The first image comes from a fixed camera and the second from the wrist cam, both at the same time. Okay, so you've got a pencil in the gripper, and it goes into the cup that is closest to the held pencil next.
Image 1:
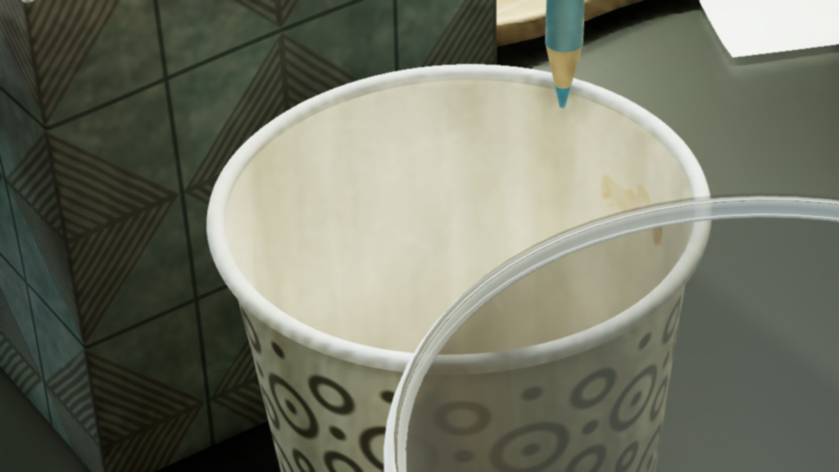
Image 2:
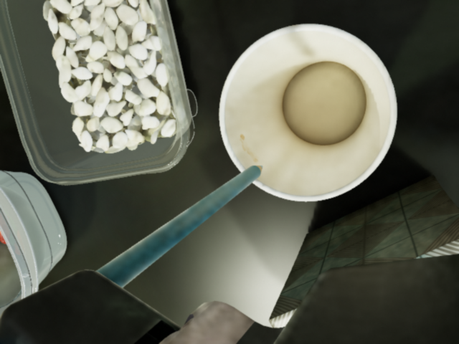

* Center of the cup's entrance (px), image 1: [458, 200]
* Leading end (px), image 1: [562, 107]
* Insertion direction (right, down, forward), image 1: [0.04, 0.79, 0.61]
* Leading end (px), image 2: [261, 166]
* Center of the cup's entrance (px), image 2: [301, 116]
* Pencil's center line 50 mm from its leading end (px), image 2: [230, 190]
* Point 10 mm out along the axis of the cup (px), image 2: [298, 118]
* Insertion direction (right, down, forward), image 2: [0.32, -0.21, 0.93]
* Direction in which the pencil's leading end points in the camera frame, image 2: [0.34, -0.21, 0.92]
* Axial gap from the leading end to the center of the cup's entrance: 1 mm
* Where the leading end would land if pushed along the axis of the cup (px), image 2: [262, 166]
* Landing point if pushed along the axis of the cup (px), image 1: [562, 110]

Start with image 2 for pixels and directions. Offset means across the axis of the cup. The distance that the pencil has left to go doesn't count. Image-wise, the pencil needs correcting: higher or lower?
Higher

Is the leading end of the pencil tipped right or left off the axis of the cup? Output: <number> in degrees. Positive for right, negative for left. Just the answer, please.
+1

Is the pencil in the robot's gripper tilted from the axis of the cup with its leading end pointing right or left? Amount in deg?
Right, 1 deg

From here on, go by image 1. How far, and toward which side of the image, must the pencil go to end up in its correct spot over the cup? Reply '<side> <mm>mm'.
left 19mm

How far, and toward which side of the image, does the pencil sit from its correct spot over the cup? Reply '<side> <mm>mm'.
right 19mm
